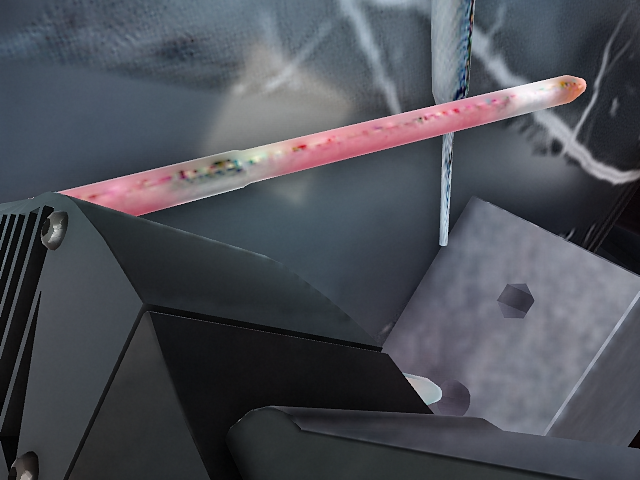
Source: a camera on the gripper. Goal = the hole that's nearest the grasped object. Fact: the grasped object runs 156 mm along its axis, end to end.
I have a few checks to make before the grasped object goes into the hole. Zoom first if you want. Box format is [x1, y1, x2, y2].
[400, 340, 500, 440]
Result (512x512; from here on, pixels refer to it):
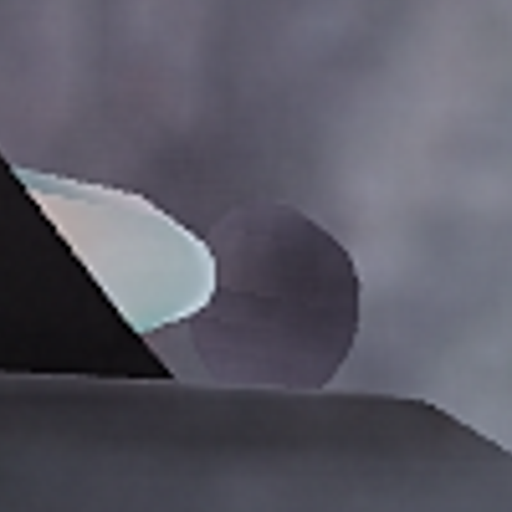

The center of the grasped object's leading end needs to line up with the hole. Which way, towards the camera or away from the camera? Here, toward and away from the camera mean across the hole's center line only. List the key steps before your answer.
Leading end at (186, 275), hole at (271, 300)
Gap along the axis ≈ 4.5 mm
Pushed straight in, it lands at (236, 285)
Its miss has a component of 37.1 px away from the camera
Scale that way ≈ 15.66 px/mm
Offset = 37.1 / 15.66 = 2.4 mm
Answer: towards
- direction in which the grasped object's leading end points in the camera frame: [0.78, 0.29, 0.55]
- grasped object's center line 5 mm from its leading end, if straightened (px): (129, 264)
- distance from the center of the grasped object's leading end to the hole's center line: 2.4 mm
